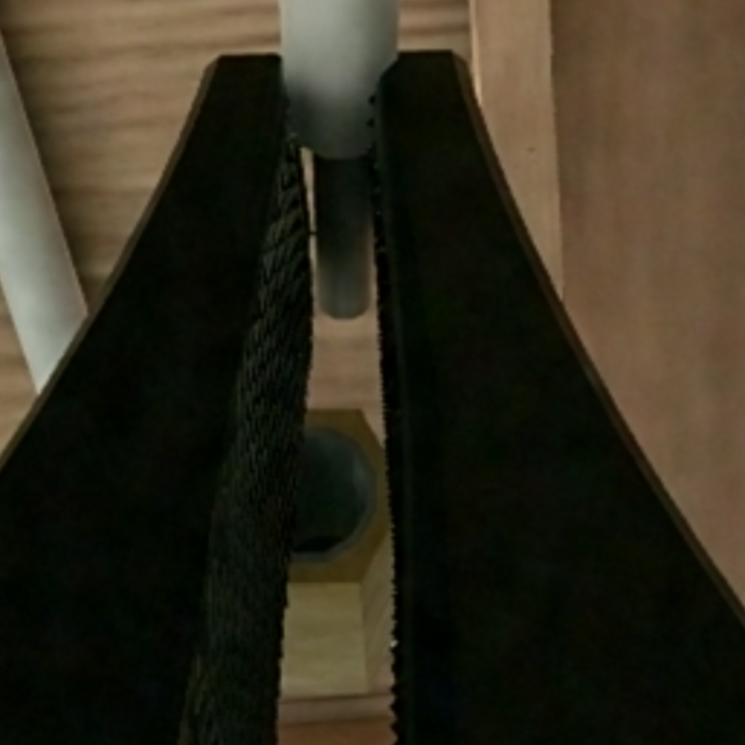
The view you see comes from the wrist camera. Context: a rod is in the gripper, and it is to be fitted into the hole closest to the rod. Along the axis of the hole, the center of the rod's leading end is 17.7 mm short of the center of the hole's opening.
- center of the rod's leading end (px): (344, 298)
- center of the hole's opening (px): (311, 492)
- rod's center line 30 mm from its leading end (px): (340, 40)
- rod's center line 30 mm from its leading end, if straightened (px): (332, 97)
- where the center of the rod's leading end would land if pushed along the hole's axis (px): (350, 383)

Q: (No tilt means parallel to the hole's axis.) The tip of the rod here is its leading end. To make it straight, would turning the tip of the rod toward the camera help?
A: No

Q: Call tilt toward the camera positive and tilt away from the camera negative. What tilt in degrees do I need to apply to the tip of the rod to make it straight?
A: -10°

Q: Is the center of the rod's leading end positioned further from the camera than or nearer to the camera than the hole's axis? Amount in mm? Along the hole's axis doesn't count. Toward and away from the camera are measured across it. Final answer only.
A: further, 9.4 mm

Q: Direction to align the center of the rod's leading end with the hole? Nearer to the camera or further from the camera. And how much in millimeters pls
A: nearer, 9.4 mm

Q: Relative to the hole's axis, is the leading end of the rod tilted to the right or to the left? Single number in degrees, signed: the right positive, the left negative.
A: -2

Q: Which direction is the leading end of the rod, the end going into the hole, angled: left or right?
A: left
